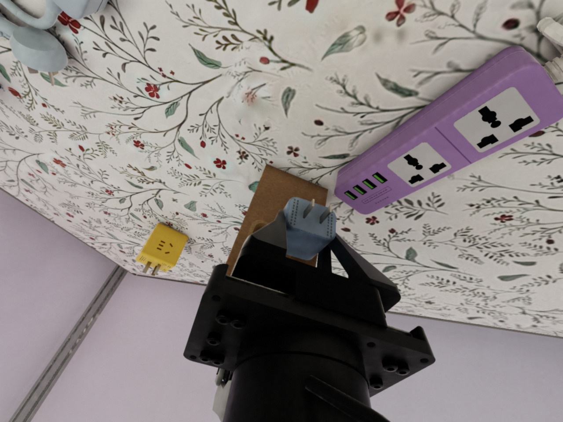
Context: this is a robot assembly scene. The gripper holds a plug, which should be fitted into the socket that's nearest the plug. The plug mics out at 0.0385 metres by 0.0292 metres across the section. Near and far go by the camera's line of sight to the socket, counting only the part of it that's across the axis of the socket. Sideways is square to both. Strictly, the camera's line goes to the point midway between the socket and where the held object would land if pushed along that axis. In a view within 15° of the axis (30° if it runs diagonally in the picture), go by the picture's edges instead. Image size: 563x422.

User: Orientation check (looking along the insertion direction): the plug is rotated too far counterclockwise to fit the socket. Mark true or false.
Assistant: True
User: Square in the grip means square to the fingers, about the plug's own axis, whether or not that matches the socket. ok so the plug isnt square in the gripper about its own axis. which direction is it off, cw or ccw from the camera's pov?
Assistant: ccw
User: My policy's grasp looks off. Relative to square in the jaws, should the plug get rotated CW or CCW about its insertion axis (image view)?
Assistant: CW
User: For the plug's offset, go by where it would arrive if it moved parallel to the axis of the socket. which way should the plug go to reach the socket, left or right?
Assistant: left
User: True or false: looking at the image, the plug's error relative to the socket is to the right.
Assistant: True
